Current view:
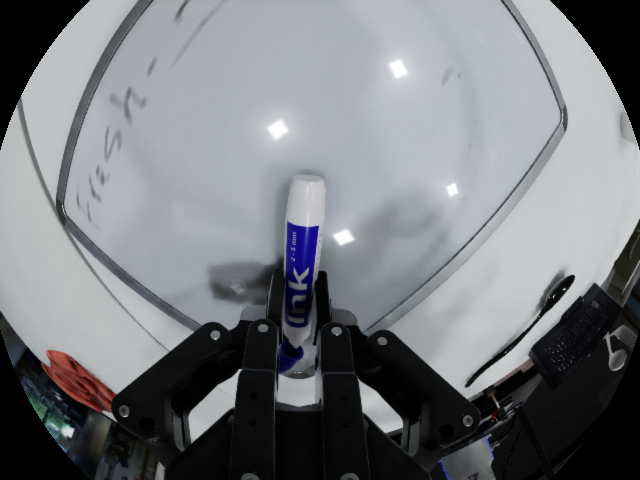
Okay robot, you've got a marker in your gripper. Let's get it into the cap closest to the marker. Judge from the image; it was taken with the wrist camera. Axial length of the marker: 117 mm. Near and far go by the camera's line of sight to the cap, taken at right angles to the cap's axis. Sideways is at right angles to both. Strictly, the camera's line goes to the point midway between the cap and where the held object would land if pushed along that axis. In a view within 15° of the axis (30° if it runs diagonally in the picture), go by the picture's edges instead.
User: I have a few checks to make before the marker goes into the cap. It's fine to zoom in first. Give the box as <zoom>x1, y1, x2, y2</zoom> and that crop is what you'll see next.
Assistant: <zoom>270, 290, 370, 390</zoom>
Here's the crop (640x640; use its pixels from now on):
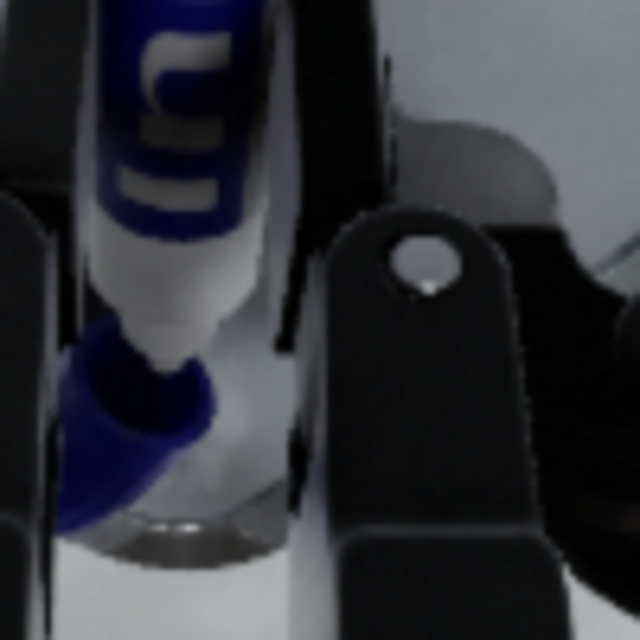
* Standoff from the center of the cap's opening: 4.4 mm

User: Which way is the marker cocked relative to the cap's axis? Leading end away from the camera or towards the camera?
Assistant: Away

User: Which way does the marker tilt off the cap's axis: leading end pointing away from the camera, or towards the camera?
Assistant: Away
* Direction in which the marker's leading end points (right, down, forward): [-0.11, 0.87, 0.48]
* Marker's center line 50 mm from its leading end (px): (188, 43)
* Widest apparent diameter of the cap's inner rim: 132 px
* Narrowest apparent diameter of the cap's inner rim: 92 px
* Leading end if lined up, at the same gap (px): (162, 361)

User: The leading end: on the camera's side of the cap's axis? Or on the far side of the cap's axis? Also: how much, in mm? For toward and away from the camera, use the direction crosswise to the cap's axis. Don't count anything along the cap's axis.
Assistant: Far side, 0.7 mm

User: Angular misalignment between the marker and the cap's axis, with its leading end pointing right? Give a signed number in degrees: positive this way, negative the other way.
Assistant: 20

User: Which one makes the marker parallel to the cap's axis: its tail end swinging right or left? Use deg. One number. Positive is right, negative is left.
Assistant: 20
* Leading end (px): (166, 359)
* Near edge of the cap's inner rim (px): (111, 416)
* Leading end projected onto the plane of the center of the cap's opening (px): (148, 379)
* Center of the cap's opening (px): (144, 381)
